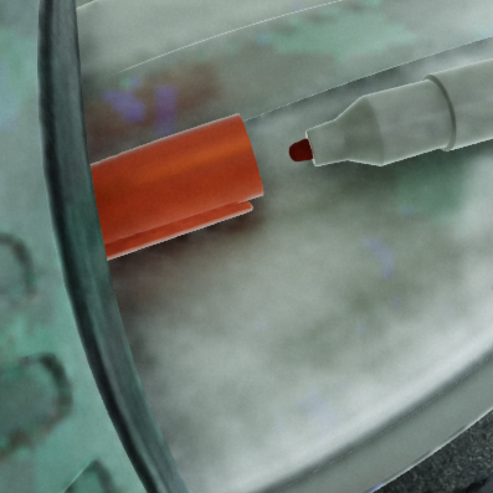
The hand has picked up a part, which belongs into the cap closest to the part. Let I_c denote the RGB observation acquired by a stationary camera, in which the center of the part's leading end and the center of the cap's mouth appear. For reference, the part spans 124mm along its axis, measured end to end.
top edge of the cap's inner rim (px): x=239, y=118
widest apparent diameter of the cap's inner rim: 75 px
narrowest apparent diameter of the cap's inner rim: 6 px
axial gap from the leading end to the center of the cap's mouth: 7 mm
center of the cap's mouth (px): x=250, y=154
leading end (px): x=289, y=154

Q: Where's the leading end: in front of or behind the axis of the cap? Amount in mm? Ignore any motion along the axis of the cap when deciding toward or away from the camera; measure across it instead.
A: Can't tell exactly from this view: probably between 11 mm in front and 1 mm behind. I'd look again from closer, or from another side.

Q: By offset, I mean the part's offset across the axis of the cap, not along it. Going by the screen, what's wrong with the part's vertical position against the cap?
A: It's low

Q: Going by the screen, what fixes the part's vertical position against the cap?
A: Bring it higher

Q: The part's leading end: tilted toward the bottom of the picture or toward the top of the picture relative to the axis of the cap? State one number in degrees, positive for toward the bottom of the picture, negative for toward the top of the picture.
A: -1

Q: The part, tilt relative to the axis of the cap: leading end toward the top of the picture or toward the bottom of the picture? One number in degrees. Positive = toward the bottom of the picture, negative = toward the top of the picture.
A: -1
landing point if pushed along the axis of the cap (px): x=254, y=165

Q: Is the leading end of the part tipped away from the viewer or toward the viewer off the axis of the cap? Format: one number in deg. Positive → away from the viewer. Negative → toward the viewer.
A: 8

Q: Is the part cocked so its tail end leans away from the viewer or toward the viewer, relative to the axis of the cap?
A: toward
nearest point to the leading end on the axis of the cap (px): x=283, y=143
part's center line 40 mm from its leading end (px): x=477, y=102
